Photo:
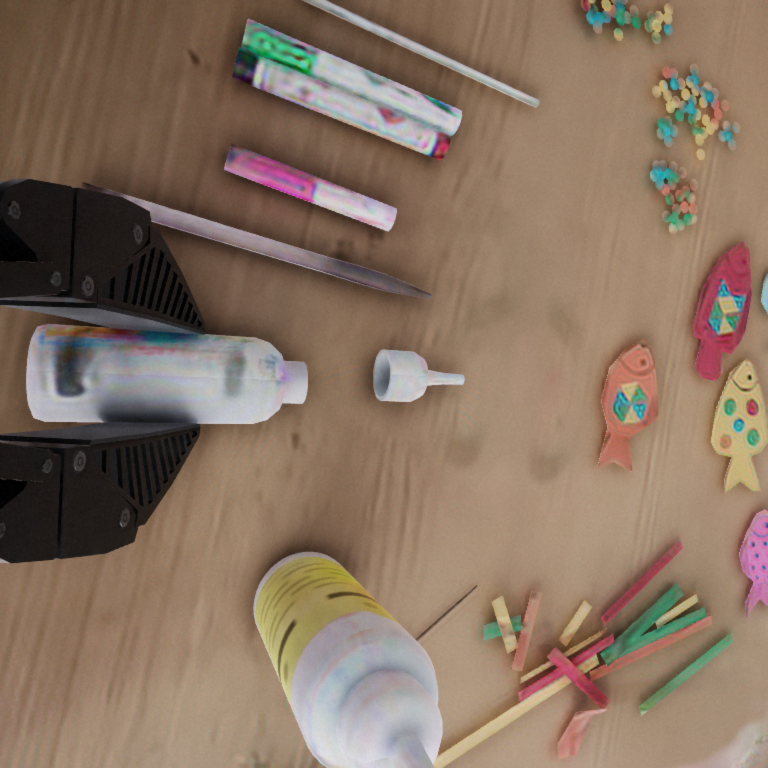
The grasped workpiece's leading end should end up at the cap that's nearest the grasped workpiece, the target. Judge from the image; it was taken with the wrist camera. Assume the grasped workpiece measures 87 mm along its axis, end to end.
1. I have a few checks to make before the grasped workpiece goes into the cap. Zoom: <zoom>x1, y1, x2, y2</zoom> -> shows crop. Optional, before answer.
<zoom>130, 230, 440, 540</zoom>
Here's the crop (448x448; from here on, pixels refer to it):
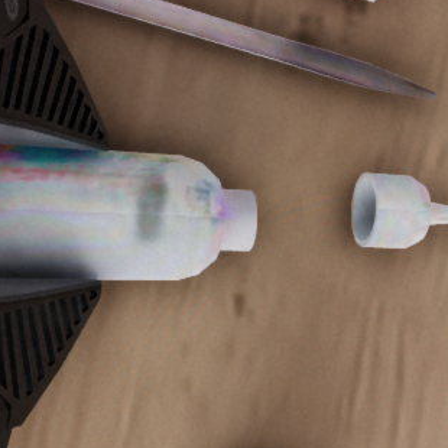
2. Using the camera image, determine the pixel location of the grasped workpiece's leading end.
(249, 220)
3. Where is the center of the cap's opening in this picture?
(364, 209)
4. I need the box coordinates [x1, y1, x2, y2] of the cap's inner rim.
[352, 178, 375, 241]
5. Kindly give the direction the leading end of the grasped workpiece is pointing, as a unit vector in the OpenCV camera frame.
[0.92, 0.04, 0.38]
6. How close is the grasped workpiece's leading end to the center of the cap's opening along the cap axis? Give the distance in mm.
30 mm
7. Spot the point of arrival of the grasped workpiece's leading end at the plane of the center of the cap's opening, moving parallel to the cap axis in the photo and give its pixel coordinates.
(360, 226)
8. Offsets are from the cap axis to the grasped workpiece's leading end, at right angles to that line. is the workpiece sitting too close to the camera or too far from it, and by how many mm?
too far from the camera, 2 mm
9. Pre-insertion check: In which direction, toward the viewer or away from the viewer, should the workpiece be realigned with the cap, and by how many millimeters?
Toward the viewer, 2 mm
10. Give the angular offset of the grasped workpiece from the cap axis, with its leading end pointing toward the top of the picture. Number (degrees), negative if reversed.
1
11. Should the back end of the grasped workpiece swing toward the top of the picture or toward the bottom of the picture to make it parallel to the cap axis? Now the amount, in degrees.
up, 1°
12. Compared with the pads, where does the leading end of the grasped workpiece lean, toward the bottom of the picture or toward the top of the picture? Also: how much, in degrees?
0°
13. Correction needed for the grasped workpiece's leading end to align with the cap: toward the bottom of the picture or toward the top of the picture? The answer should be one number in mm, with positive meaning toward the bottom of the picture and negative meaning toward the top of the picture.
-4
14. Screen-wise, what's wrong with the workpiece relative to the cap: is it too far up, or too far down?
It's too far down on the screen.
